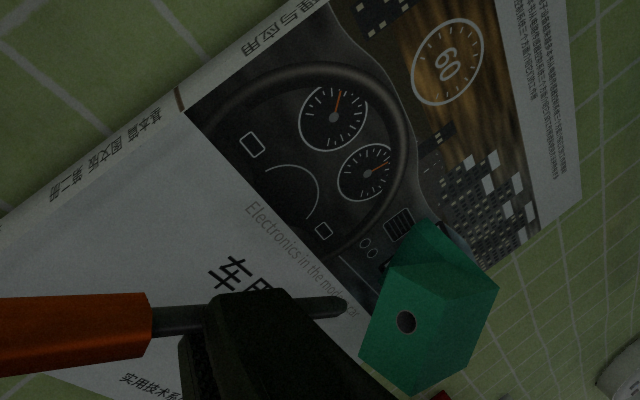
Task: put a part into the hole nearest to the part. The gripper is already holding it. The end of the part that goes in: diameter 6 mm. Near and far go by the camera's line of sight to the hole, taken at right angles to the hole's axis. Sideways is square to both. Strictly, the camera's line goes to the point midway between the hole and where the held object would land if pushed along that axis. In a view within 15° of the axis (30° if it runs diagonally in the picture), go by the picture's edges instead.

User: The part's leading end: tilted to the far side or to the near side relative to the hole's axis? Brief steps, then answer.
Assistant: Leading end at (342, 305)
50 mm back along its center line: (185, 319)
If it were straight, that would be at (190, 335)
The difference has a component of 3.7 px to the far side
At about 2.68 px/mm, that's 3.7 / 2.68 = 1.4 mm
Its back end leans asin(1.4 / 50) = 2° that way, so its leading end points to the near side
Final answer: near side
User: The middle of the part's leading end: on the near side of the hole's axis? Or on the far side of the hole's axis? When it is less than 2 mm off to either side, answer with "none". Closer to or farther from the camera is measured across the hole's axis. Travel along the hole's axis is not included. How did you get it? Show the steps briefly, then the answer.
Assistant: Leading end at (342, 305), hole at (406, 322)
Gap along the axis ≈ 29.0 mm
Pushed straight in, it lands at (395, 295)
Its miss has a component of 3.0 px to the far side
Scale that way ≈ 2.52 px/mm
Offset = 3.0 / 2.52 = 1.2 mm
Final answer: none
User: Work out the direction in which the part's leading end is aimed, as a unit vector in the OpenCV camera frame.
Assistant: [0.70, 0.11, 0.71]
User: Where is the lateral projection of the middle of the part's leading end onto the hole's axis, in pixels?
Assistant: (353, 337)
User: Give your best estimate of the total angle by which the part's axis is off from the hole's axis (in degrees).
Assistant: 4
